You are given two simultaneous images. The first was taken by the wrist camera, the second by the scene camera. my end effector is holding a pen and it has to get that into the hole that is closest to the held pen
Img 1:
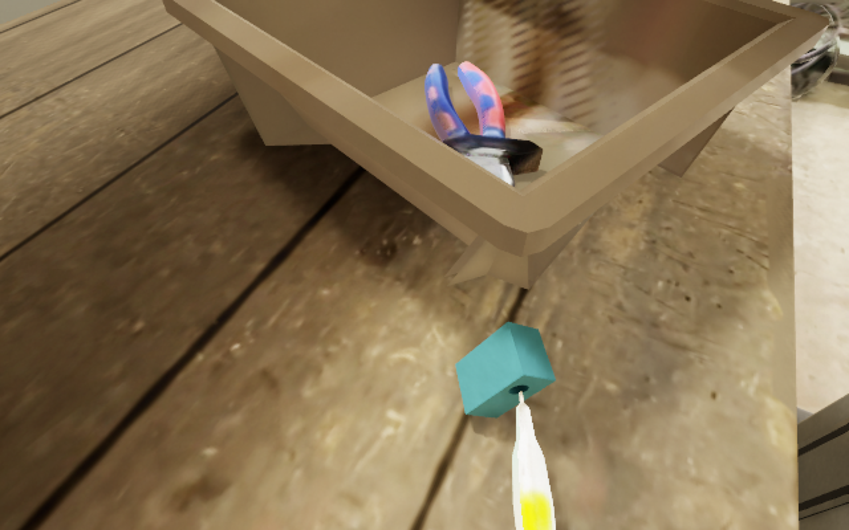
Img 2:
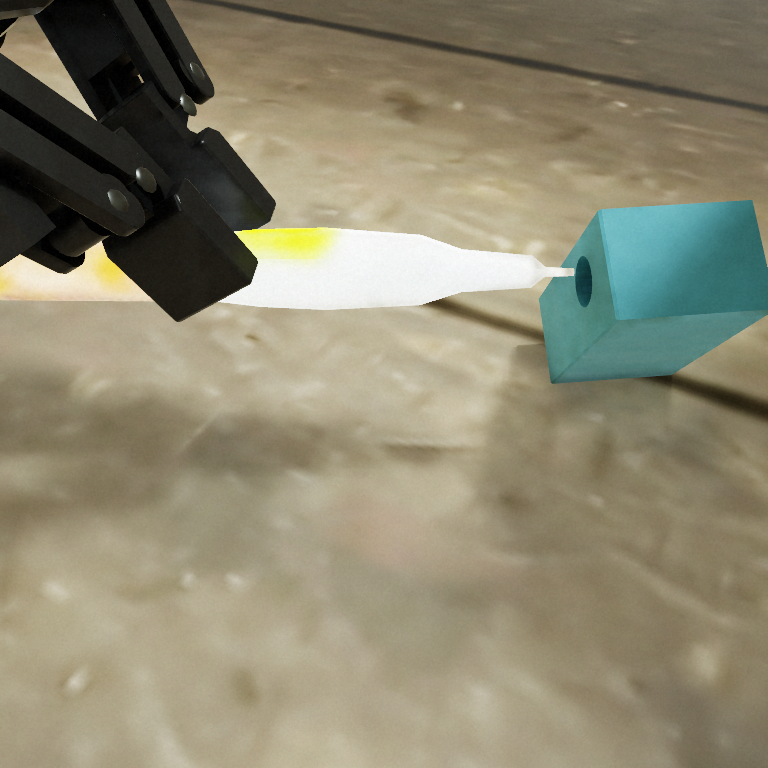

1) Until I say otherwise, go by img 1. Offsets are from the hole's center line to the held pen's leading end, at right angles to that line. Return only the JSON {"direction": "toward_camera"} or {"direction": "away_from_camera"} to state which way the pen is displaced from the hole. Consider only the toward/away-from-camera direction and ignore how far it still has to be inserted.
{"direction": "toward_camera"}

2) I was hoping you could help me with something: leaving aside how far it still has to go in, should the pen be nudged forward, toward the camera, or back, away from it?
back

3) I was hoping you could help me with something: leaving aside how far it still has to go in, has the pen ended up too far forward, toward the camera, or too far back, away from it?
forward

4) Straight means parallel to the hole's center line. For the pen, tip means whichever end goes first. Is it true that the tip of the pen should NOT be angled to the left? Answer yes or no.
no

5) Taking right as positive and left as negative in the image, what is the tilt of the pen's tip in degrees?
9°

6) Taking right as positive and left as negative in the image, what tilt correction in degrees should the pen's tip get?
-9°

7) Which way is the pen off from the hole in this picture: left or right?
right

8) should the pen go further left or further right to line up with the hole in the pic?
further left

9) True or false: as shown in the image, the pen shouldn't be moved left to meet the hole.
False
